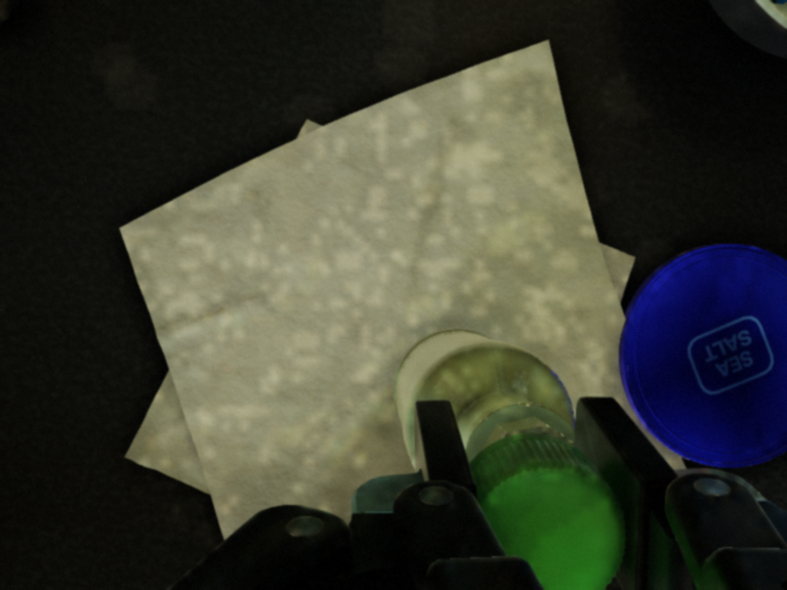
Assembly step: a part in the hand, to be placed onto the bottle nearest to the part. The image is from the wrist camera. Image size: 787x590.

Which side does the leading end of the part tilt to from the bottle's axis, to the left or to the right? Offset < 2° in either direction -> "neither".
neither
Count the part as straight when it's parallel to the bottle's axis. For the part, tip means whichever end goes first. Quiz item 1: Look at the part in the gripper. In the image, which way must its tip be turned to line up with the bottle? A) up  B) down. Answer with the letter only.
B
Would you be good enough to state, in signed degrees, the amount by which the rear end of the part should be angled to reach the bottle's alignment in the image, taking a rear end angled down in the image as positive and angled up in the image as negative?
-9°
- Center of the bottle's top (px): (536, 477)
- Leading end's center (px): (528, 504)
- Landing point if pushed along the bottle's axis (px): (505, 476)
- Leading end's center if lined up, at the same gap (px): (564, 505)
